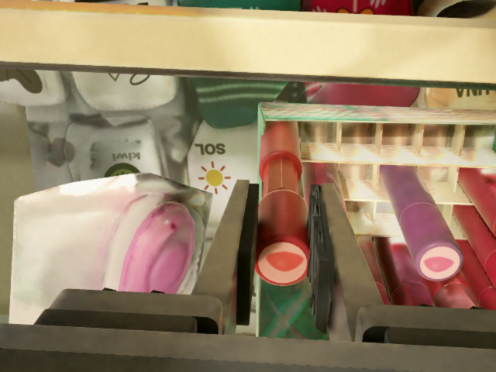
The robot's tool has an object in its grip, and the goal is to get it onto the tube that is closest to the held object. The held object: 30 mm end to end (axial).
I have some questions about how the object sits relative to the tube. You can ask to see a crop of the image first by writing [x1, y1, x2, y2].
[220, 150, 350, 280]
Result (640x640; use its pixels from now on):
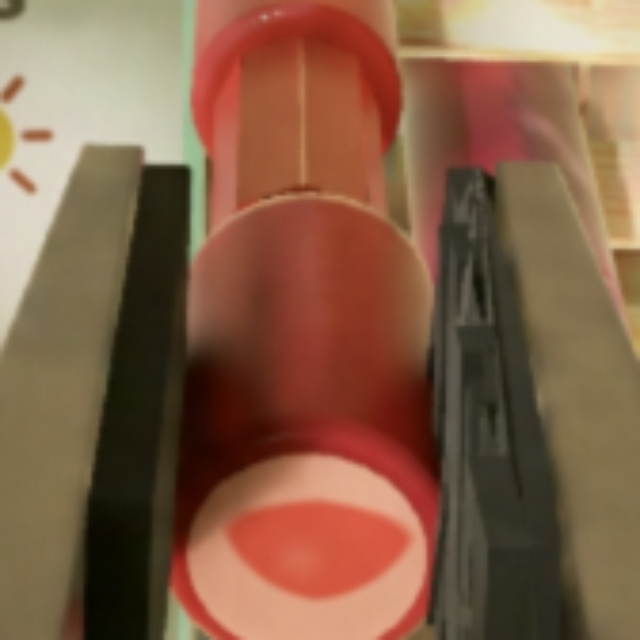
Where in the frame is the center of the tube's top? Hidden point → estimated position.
(300, 265)
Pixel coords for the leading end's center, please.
(307, 303)
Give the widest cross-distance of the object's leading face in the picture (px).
252 px
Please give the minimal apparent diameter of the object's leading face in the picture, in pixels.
221 px
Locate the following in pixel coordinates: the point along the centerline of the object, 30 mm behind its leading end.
(306, 555)
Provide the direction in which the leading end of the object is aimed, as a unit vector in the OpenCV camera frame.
[0.06, -0.44, 0.90]
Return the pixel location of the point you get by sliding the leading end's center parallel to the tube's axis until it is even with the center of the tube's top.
(306, 237)
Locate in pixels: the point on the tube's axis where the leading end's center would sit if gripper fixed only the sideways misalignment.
(301, 332)
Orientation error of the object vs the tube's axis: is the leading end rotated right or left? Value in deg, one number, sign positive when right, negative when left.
0.8
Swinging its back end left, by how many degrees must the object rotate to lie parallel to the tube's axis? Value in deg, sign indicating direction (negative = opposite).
-0.8
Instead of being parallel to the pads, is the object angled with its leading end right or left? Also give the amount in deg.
Left, 0.1 degrees
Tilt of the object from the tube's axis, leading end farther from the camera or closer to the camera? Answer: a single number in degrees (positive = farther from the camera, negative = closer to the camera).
0.6
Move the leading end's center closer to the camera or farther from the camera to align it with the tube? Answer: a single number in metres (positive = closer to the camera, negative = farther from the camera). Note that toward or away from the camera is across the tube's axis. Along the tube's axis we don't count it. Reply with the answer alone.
-0.0022
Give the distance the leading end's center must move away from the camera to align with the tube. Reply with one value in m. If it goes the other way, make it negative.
0.0022
